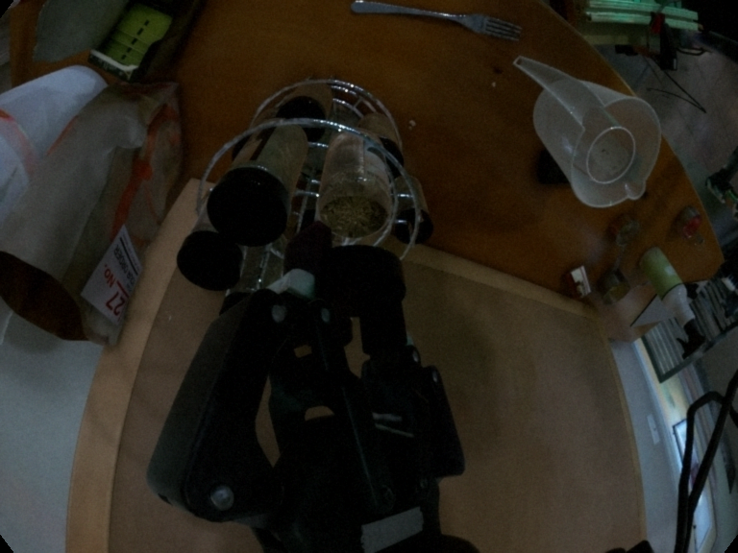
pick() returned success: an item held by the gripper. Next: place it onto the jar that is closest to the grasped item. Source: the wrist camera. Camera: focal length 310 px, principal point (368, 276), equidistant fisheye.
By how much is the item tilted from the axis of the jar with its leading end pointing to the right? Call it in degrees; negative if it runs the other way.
-3

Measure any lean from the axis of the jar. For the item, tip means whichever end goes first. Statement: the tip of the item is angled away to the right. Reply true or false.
false

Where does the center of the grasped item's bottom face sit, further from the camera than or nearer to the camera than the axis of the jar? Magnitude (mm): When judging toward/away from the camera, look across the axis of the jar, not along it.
Nearer, 0.1 mm

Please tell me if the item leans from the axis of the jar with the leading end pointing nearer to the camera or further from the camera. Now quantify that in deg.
Nearer, 12°

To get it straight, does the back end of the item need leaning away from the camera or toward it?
Toward the camera

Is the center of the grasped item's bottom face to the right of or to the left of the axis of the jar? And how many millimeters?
Right, 0.2 mm
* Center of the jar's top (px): (354, 213)
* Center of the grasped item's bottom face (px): (353, 273)
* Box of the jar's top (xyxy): [320, 185, 387, 238]
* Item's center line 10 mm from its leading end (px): (354, 293)
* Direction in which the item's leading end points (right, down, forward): [-0.07, -0.87, 0.49]
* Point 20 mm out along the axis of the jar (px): (353, 237)
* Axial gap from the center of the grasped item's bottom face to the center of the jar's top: 44.8 mm
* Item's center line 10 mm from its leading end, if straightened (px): (353, 290)
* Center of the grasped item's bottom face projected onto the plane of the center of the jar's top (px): (354, 213)
